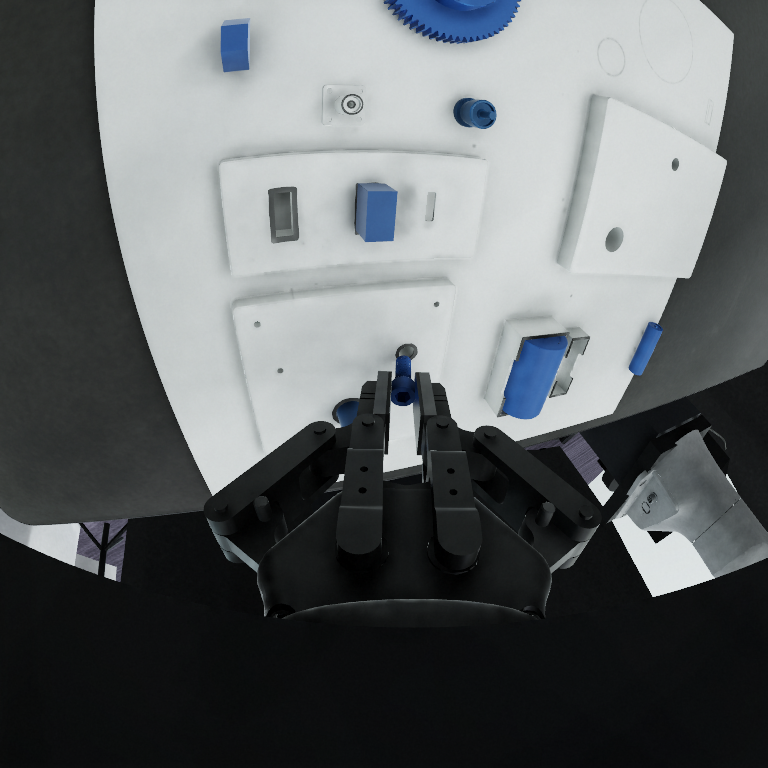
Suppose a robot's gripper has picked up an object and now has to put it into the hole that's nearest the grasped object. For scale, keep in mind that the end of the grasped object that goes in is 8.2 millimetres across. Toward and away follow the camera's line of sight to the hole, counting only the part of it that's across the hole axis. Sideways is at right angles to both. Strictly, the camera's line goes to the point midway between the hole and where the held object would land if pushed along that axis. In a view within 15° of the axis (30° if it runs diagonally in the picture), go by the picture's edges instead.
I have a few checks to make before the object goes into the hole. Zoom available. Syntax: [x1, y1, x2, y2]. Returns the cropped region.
[340, 330, 440, 430]
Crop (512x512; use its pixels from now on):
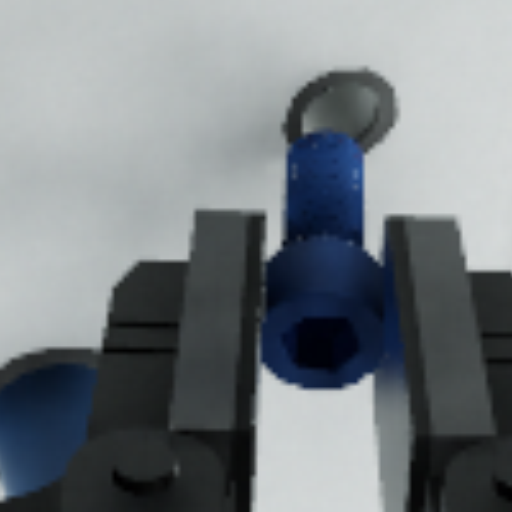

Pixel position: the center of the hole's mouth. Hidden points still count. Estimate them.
(341, 117)

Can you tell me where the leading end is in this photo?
(324, 158)

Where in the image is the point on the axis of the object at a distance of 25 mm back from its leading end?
(320, 317)

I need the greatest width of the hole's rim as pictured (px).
82 px

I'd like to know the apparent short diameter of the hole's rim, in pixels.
62 px

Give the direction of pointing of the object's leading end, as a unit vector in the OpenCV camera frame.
[0.05, -0.65, 0.76]

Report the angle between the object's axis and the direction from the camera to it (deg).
37°

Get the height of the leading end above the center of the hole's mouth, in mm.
5.6 mm

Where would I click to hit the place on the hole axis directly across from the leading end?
(358, 148)

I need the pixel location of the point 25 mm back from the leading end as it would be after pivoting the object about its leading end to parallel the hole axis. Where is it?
(408, 312)

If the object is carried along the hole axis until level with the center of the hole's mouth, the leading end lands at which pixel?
(307, 127)

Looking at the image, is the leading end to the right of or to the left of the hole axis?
left

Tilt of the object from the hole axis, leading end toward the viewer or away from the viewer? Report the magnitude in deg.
away, 9°

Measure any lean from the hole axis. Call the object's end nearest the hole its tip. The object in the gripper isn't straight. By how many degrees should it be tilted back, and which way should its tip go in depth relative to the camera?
9°, tip toward the camera

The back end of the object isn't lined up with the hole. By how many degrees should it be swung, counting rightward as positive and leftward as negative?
+18°

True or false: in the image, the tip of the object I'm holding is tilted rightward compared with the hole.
True

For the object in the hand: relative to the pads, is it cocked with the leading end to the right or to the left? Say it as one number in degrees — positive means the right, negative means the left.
1

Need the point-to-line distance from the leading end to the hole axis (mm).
3.8 mm
